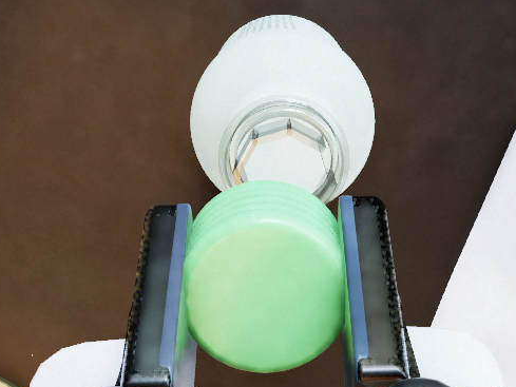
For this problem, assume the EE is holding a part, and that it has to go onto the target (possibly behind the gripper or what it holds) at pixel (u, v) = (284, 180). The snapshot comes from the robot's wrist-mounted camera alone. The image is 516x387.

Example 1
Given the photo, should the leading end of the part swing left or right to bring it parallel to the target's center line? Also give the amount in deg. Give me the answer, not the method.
0.0°

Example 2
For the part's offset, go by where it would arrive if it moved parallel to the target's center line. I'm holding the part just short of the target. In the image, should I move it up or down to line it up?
up

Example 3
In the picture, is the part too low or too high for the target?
It's too low in the picture.

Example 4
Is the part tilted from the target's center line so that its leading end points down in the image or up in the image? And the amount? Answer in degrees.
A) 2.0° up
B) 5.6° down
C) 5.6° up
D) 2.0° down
C

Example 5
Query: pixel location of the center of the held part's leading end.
[265, 252]

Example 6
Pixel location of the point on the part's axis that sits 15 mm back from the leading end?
[264, 291]

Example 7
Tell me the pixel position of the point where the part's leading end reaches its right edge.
[344, 252]

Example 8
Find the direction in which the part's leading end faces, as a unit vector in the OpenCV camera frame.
[-0.01, -0.33, 0.94]

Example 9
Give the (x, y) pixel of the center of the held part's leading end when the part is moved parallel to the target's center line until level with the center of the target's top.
[267, 202]

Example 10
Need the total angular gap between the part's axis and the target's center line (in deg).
5.6°
